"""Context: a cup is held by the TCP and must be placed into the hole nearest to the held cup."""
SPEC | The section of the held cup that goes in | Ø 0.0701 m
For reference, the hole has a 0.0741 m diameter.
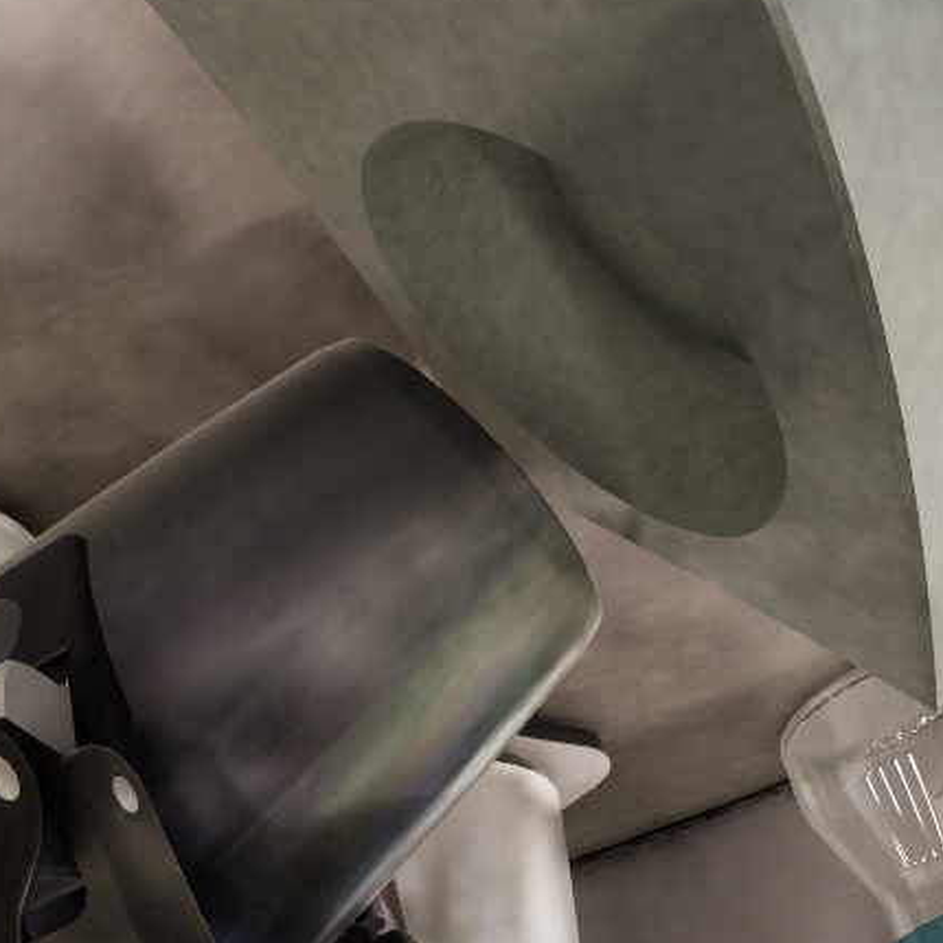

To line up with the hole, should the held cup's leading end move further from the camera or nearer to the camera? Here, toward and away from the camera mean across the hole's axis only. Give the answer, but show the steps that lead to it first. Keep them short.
Leading end at (467, 485), hole at (558, 345)
Gap along the axis ≈ 18.0 mm
Pushed straight in, it lands at (542, 407)
Its miss has a component of 55.6 px further from the camera
Scale that way ≈ 2.48 px/mm
Offset = 55.6 / 2.48 = 22.4 mm
Final answer: nearer

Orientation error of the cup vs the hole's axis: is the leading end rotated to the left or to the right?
right
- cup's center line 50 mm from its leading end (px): (226, 702)
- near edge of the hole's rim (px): (654, 235)
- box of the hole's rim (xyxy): [360, 120, 787, 537]
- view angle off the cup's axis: 77°
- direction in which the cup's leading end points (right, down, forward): [0.74, -0.67, 0.02]
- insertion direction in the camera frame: [0.69, -0.72, 0.04]
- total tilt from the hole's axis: 4°
